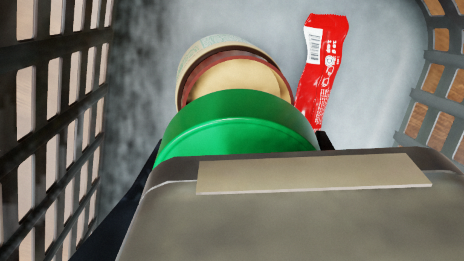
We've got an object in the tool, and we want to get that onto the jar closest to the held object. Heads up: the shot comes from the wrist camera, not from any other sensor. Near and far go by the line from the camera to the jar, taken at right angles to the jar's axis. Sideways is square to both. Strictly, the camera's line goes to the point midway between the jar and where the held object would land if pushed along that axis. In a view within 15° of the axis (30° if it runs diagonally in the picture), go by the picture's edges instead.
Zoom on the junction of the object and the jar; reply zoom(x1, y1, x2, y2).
zoom(100, 0, 350, 250)
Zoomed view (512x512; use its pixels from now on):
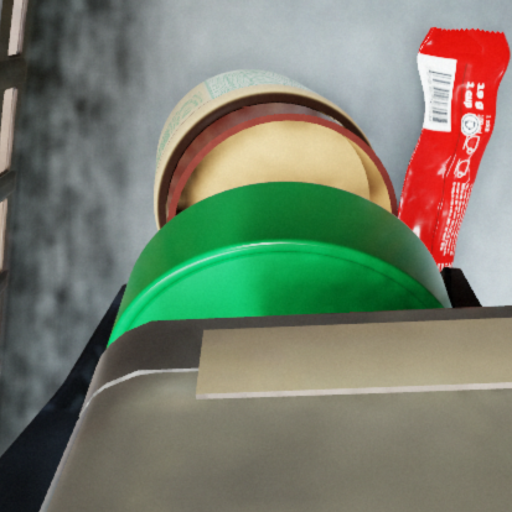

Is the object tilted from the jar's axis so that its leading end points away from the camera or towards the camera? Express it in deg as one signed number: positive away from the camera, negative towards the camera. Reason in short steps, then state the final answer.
Leading end at (284, 327)
10 mm back along its center line: (284, 359)
If it were straight, that would be at (293, 351)
The difference has a component of 4.6 px away from the camera
At about 4.51 px/mm, that's 4.6 / 4.51 = 1.0 mm
Its back end leans asin(1.0 / 10) = 6° that way, so its leading end points towards the camera
Final answer: -6

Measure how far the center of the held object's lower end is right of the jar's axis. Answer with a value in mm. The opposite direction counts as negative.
-8.8

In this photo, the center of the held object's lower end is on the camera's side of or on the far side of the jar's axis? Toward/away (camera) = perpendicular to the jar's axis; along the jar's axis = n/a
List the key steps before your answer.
Leading end at (284, 327), jar at (285, 232)
Gap along the axis ≈ 35.8 mm
Pushed straight on, it lands at (261, 264)
Its miss has a component of 20.3 px away from the camera
Scale that way ≈ 3.66 px/mm
Offset = 20.3 / 3.66 = 5.5 mm
Final answer: Far side

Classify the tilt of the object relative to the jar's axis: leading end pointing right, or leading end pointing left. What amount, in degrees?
Right, 13 degrees

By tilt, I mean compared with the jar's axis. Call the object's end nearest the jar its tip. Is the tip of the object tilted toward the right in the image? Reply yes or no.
yes
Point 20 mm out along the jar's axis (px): (300, 260)
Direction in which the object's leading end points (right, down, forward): [0.02, -0.53, 0.85]
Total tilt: 14 degrees
